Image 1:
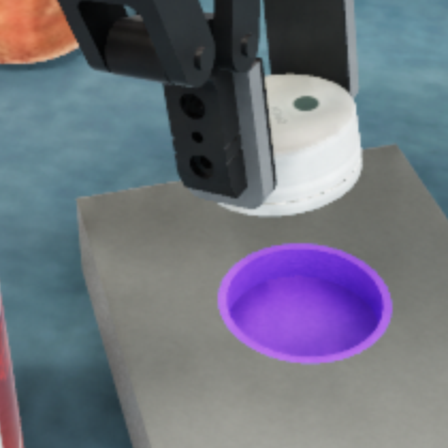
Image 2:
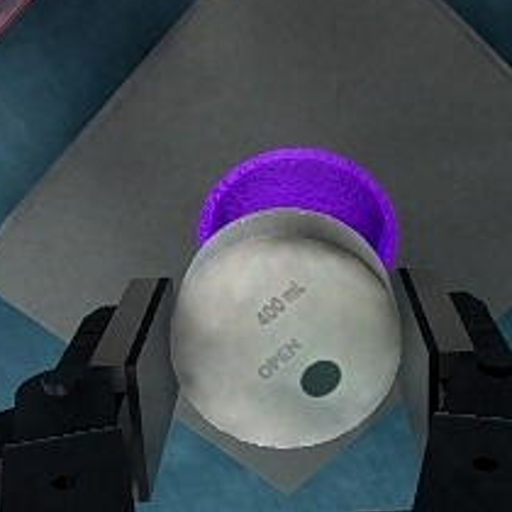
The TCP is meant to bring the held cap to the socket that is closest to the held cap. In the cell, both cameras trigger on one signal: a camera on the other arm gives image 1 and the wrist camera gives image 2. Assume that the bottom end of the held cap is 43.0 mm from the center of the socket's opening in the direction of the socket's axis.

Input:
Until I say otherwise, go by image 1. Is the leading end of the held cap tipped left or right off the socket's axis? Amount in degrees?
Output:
right, 8 degrees

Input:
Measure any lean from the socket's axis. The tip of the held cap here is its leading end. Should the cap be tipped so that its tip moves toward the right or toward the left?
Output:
Its tip should move toward the left.

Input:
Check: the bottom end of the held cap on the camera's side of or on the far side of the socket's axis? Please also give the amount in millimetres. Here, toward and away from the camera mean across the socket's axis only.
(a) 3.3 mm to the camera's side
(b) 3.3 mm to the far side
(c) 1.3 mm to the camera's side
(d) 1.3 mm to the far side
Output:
d

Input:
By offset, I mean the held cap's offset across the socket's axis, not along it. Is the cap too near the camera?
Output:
No

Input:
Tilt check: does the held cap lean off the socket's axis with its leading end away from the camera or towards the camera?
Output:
towards

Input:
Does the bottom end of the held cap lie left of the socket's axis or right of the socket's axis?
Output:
left

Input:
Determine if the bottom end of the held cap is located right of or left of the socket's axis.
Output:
left
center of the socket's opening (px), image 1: [304, 300]
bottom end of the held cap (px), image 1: [281, 171]
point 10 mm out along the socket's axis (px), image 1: [306, 273]
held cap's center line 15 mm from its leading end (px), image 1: [274, 120]
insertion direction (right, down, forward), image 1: [0.03, 0.79, 0.61]
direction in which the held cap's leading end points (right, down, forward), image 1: [0.16, 0.84, 0.52]
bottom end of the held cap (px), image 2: [286, 309]
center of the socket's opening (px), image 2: [297, 241]
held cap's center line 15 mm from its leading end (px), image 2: [286, 341]
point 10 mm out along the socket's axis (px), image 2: [298, 261]
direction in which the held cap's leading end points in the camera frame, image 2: [-0.03, -0.28, 0.96]
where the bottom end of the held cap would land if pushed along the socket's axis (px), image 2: [288, 212]
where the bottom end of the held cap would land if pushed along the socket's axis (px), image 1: [276, 294]

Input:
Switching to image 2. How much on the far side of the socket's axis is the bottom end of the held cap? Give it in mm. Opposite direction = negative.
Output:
-7.5

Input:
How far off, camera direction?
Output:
7.5 mm too close to the camera.
